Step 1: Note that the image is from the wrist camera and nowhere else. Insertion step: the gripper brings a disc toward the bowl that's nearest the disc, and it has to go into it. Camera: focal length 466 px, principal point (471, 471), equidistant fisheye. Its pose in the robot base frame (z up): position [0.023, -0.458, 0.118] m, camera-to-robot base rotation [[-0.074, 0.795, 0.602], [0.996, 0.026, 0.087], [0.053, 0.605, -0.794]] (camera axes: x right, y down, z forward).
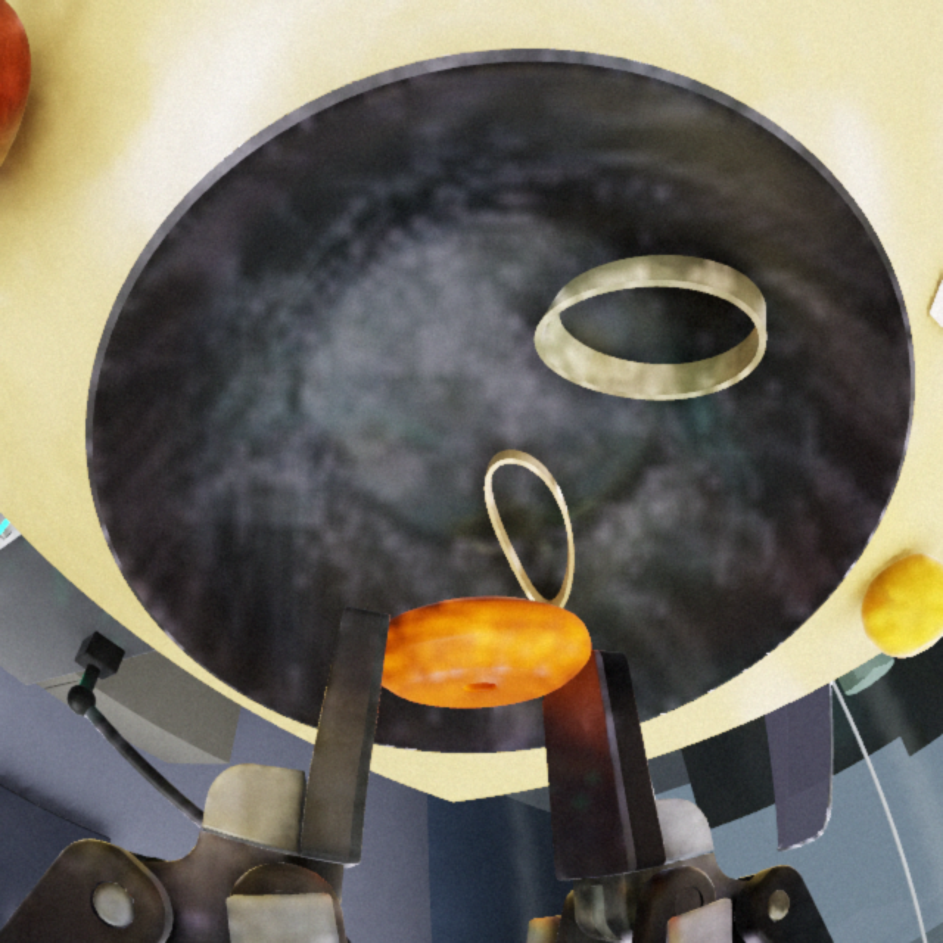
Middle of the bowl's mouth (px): (543, 603)
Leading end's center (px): (478, 628)
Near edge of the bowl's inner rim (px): (490, 64)
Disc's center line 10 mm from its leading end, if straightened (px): (481, 676)
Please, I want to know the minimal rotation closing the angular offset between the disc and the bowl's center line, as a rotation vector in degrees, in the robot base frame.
[0, -11, 0]
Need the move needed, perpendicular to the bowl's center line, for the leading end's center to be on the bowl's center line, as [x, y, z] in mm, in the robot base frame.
[-1.9, 12.4, 0.0]
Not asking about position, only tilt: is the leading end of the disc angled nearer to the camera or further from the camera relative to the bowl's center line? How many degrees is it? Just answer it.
10° nearer
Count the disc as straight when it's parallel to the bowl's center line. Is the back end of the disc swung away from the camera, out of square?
Yes
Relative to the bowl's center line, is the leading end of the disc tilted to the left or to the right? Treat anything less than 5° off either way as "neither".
neither
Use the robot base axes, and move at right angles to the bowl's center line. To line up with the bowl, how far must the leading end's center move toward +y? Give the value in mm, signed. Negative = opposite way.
12
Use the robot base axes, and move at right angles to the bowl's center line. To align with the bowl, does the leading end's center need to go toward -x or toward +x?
-x
